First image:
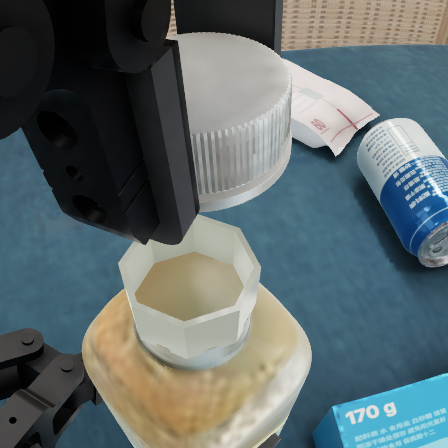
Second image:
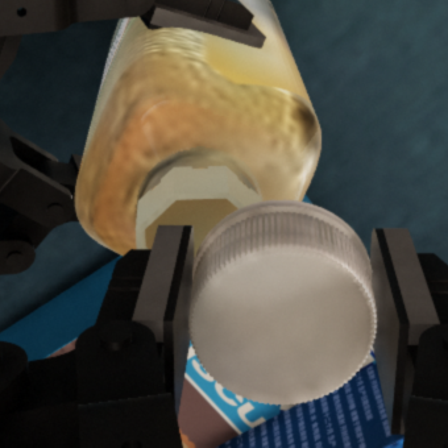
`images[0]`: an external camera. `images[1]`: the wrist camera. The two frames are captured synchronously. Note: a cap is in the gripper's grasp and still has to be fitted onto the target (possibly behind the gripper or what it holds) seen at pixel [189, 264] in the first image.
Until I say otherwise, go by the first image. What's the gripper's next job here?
Swing the cap's rear end 3° to the right and 4° further from the camera, pivoting on its leading end. Shift the cap 3.7 mm to the left and 15.4 mm nearer to the camera. Then slide it straight on.
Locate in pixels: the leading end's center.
[201, 145]
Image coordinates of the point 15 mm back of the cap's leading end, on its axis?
[195, 86]
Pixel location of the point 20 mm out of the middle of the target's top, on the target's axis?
[184, 197]
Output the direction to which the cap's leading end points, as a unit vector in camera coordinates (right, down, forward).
[0.06, 0.52, 0.85]
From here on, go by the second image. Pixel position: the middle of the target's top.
[203, 251]
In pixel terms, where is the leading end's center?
[281, 280]
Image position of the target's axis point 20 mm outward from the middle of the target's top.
[206, 300]
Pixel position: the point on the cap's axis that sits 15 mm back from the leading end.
[283, 321]
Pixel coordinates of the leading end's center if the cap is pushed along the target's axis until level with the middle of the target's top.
[271, 233]
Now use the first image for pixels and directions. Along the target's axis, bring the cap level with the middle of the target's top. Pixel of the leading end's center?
[203, 212]
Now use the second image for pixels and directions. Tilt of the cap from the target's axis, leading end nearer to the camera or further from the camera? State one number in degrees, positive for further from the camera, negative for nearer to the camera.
2
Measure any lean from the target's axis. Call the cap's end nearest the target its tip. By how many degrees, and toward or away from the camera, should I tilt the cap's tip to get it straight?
2 degrees, toward the camera.
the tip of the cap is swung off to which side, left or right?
right
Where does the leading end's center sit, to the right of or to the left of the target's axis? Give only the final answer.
right
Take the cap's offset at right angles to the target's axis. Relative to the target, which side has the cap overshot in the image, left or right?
Right
